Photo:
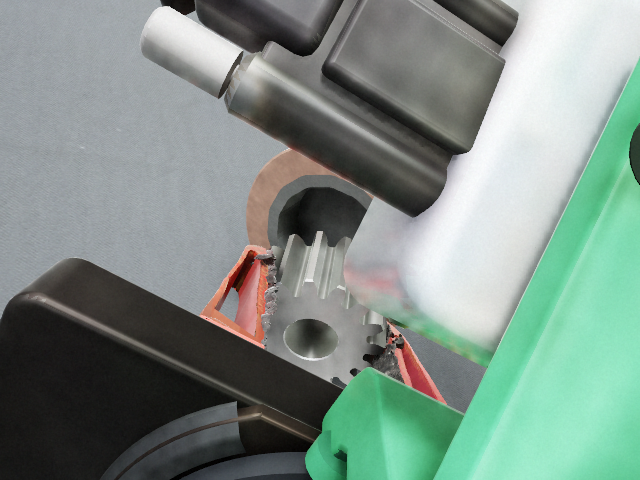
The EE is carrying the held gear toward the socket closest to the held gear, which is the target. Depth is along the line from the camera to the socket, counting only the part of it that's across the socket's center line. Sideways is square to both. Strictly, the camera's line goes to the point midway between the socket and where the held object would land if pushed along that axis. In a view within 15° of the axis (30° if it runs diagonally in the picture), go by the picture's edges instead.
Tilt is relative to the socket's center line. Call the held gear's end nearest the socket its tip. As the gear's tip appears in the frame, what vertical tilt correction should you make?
Tip tilted down
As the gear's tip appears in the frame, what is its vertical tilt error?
Tip tilted up
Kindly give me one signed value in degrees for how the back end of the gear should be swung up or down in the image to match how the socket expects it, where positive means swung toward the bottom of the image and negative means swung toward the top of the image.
-20.8°
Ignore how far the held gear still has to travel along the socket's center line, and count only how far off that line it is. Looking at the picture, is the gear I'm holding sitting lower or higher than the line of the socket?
lower
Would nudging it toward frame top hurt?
No
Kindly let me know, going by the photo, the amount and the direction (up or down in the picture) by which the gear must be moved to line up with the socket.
Up, 8.2 mm
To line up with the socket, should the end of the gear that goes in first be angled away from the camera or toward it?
toward
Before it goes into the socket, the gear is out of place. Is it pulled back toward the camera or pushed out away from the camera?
Pulled back
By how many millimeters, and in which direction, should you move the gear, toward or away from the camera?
2.5 mm away from the camera
